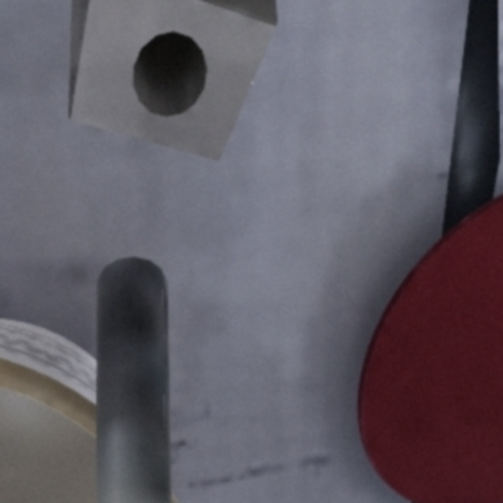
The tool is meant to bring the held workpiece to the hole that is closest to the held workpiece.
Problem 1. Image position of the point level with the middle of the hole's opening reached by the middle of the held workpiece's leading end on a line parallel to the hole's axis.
(130, 99)
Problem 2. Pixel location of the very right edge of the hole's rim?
(207, 74)
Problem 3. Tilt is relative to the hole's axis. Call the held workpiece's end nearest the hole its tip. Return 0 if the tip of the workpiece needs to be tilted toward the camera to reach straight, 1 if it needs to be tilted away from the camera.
1
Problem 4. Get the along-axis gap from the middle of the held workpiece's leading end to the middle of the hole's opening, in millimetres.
30 mm
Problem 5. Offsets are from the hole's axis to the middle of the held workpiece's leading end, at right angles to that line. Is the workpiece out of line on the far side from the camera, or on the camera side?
On the far side from the camera, 2 mm.
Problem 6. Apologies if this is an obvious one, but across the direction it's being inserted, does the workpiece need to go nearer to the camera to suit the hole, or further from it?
nearer
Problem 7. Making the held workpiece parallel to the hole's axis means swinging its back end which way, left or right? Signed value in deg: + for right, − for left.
0
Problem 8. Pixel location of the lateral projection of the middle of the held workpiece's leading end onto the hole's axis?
(174, 262)
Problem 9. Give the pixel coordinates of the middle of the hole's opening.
(169, 76)
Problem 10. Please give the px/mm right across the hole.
7.5
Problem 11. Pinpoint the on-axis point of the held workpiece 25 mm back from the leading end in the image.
(133, 466)
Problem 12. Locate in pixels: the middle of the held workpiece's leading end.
(132, 280)
